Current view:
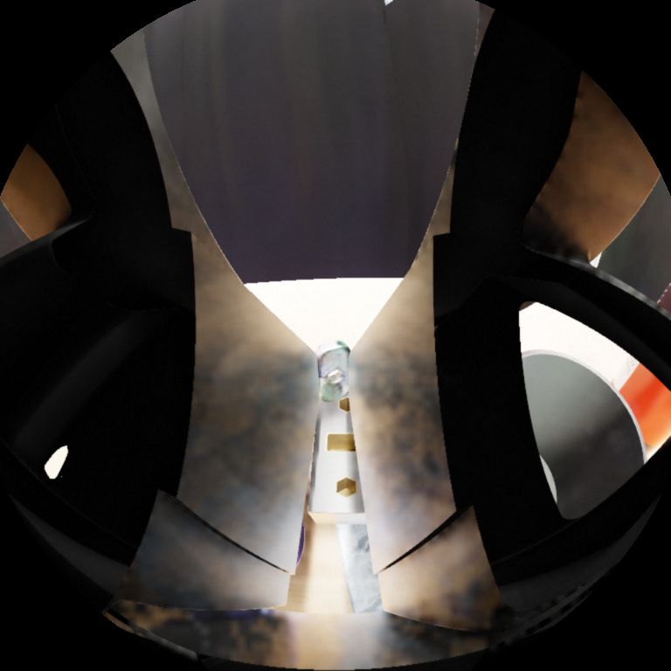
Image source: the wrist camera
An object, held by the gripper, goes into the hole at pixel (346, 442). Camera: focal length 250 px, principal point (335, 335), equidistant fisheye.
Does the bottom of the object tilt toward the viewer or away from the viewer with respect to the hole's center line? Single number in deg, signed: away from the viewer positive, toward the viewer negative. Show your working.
Bottom at (334, 397)
20 mm back along its center line: (332, 357)
If it were straight, that would be at (331, 362)
The difference has a component of 5.8 px away from the viewer
At about 1.99 px/mm, that's 5.8 / 1.99 = 2.9 mm
Its top leans asin(2.9 / 20) = 8° that way, so its bottom points toward the viewer
=> -8
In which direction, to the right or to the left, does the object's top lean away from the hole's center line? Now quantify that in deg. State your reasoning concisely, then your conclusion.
Bottom at (334, 397)
20 mm back along its center line: (332, 357)
If it were straight, that would be at (331, 362)
The difference has a component of 1.2 px to the right
At about 2.84 px/mm, that's 1.2 / 2.84 = 0.4 mm
Its top leans asin(0.4 / 20) = 1° that way, so its bottom points to the left
=> Right, 1°
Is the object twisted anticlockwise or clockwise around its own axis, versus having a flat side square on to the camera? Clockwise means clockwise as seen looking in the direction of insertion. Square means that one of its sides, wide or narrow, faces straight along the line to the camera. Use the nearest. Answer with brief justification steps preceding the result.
Across its bottom, its midline runs from (322, 400) to (346, 393)
Square to the camera, that would run from (321, 397) to (347, 397)
So it's rolled about 20° anticlockwise
=> Anticlockwise
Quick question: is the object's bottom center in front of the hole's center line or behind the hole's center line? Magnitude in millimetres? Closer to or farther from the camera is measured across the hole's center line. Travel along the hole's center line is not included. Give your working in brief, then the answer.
Bottom at (334, 397), hole at (346, 442)
Gap along the axis ≈ 11.0 mm
Pushed straight in, it lands at (335, 412)
Its miss has a component of 30.7 px away from the viewer
Scale that way ≈ 2.02 px/mm
Offset = 30.7 / 2.02 = 15.2 mm
=> Behind, 15.2 mm
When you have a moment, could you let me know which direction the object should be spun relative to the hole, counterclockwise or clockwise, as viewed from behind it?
Clockwise
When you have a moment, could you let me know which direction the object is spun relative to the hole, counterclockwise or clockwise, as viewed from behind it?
Counterclockwise
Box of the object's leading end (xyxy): [320, 390, 348, 404]
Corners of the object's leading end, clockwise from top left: (320, 397), (343, 390), (348, 397), (323, 404)
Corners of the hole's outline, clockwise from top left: (327, 433), (366, 433), (366, 451), (326, 451)
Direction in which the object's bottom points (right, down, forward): [0.02, 0.86, 0.51]
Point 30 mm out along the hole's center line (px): (346, 399)
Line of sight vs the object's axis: 45°
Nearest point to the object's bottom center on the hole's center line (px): (346, 429)
